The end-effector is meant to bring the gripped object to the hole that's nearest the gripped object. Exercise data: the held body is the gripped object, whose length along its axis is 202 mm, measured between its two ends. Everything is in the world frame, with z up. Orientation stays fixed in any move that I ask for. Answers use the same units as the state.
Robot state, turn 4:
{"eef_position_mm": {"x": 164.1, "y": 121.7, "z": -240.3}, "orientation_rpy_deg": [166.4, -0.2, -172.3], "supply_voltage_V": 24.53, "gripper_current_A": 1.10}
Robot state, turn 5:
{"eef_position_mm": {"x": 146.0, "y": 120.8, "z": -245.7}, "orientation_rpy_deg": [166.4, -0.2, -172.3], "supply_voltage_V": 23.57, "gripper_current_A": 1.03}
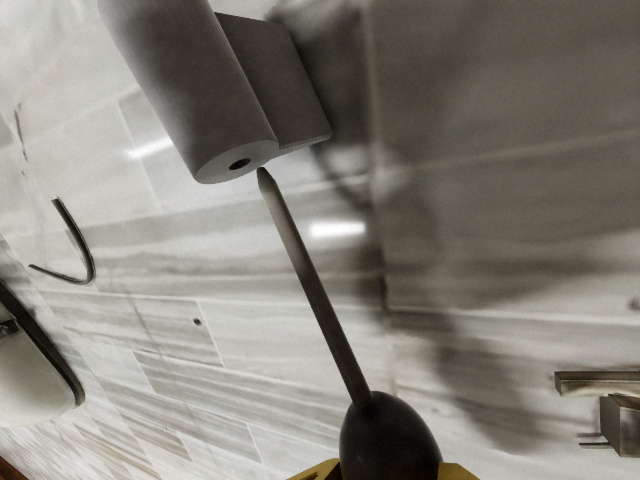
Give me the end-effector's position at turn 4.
{"x": 164.1, "y": 121.7, "z": -240.3}
